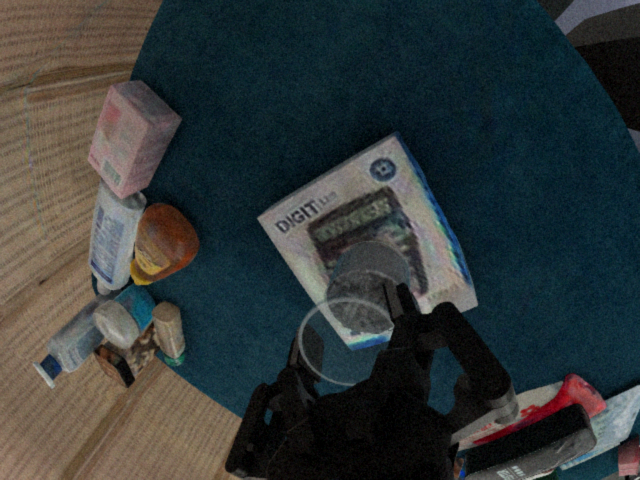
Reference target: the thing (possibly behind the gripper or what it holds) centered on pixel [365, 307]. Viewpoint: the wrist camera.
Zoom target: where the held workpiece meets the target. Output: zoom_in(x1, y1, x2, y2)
zoom_in(270, 220, 440, 390)
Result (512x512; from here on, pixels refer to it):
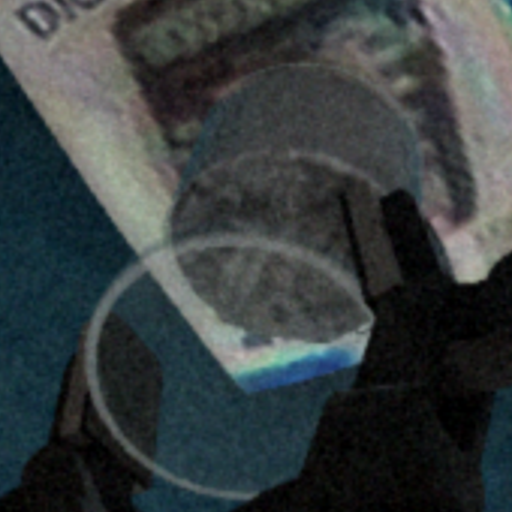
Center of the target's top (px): (287, 262)
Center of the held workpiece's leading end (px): (243, 360)
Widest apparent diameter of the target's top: 260 px
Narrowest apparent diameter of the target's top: 198 px
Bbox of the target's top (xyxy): [161, 151, 420, 354]
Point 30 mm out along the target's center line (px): (264, 359)
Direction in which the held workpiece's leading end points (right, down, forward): [0.21, -0.20, 0.96]
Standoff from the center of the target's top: 31.7 mm
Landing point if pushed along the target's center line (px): (270, 257)

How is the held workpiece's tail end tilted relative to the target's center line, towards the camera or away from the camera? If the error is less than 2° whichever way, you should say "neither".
Towards

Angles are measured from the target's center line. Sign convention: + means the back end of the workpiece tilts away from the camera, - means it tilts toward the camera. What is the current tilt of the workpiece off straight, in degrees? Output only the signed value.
-17

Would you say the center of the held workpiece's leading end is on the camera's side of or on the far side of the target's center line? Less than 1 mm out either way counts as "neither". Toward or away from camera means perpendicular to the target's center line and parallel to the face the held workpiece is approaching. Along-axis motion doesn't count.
neither

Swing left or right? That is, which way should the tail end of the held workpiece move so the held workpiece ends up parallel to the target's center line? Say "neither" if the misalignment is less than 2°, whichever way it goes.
neither
